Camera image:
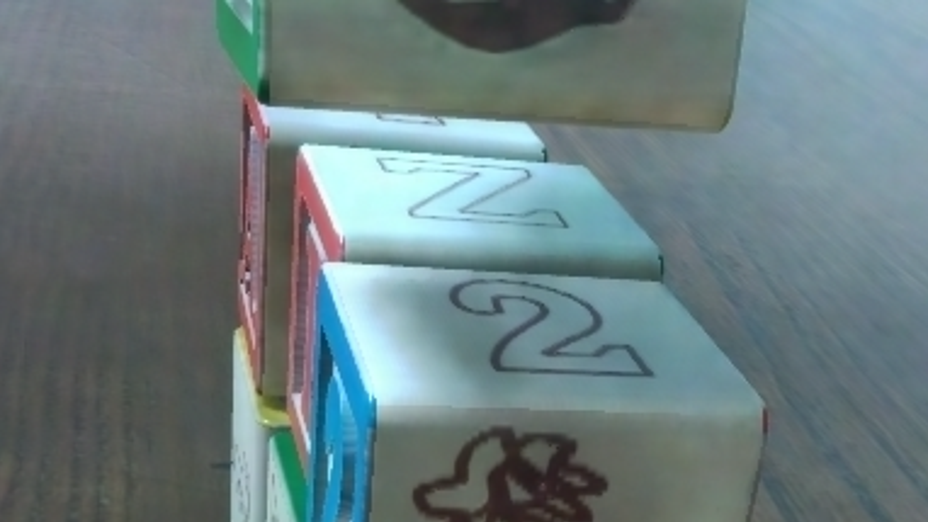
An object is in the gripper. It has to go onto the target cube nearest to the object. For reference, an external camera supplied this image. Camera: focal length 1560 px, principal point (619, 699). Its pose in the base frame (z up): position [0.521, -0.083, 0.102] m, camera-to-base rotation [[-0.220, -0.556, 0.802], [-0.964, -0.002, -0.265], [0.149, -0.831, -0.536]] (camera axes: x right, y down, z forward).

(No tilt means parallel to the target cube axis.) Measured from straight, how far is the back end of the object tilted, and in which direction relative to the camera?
4°, away from the camera
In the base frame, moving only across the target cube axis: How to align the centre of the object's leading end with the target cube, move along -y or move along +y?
-y
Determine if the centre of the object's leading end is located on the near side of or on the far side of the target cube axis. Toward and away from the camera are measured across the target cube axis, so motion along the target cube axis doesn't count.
near side
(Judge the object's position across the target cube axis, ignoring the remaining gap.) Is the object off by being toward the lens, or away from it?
Toward the lens, 2 mm.
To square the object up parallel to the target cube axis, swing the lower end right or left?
left
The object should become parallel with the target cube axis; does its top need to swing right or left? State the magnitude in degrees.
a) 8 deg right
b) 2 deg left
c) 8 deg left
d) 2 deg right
d
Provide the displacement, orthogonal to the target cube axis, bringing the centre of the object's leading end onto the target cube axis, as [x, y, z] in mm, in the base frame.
[0.4, -7.8, 0.0]
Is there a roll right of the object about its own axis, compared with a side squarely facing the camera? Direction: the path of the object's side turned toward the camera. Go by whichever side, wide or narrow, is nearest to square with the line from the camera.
yes
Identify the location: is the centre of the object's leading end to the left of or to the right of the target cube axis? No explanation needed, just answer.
left
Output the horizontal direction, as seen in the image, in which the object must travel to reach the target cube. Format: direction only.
right
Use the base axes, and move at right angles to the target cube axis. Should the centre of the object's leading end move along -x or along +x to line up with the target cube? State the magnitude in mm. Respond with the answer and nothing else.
0 mm
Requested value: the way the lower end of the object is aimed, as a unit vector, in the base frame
[-0.08, -0.03, -1.00]
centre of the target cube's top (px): (534, 326)
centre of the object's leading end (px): (456, 89)
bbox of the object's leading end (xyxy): [216, 43, 731, 141]
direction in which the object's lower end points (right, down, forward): [-0.11, 0.87, 0.48]
